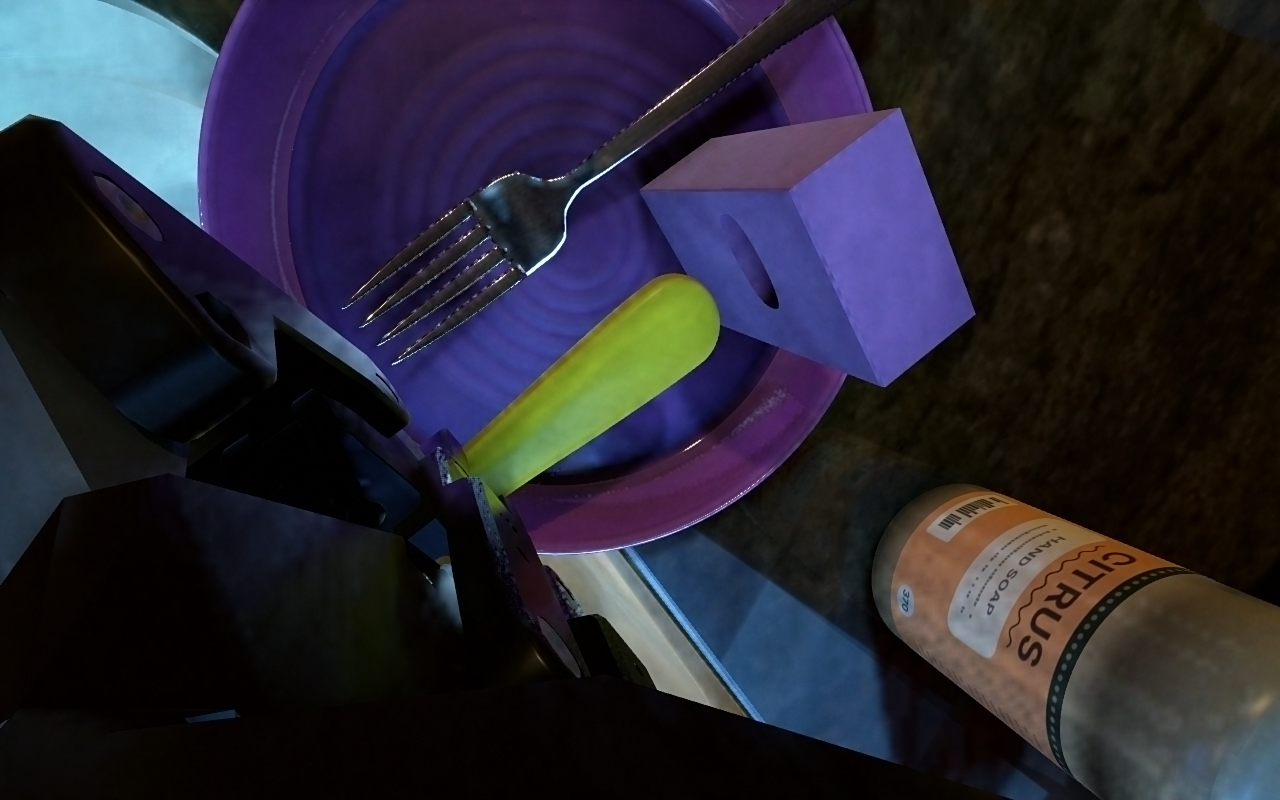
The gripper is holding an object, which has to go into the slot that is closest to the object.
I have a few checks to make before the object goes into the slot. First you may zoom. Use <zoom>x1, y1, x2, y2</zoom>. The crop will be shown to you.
<zoom>390, 20, 900, 530</zoom>
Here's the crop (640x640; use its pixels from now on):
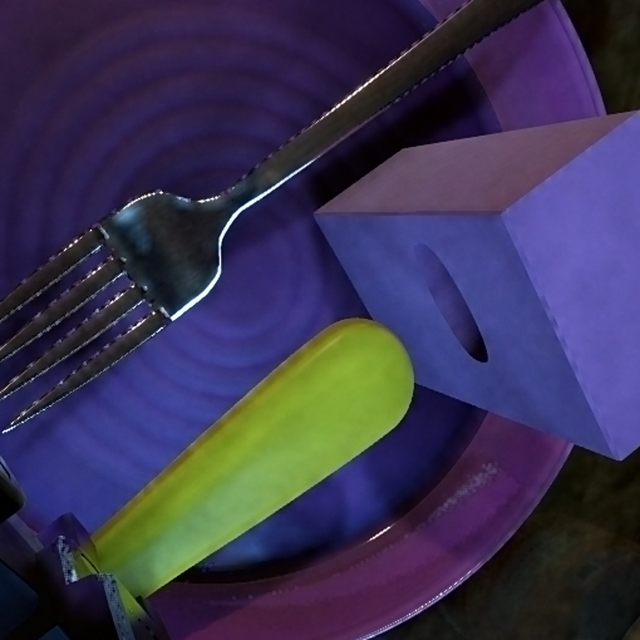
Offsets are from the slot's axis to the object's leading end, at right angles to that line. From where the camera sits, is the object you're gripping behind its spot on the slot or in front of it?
In front
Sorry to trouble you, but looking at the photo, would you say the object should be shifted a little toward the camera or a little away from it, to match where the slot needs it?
away
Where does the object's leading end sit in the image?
(402, 346)
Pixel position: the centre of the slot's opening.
(451, 304)
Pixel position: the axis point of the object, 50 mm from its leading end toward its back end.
(184, 513)
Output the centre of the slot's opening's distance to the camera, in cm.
16.8 cm
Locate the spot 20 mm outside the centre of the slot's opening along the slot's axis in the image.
(370, 366)
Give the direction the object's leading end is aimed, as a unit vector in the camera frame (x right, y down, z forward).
[0.78, -0.61, 0.11]
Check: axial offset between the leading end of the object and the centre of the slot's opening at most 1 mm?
No
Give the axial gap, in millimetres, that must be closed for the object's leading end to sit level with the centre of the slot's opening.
14.2 mm
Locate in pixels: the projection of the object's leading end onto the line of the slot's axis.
(394, 348)
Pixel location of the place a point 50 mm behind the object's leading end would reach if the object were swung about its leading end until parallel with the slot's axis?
(183, 511)
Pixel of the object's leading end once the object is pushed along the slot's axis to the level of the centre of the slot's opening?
(462, 301)
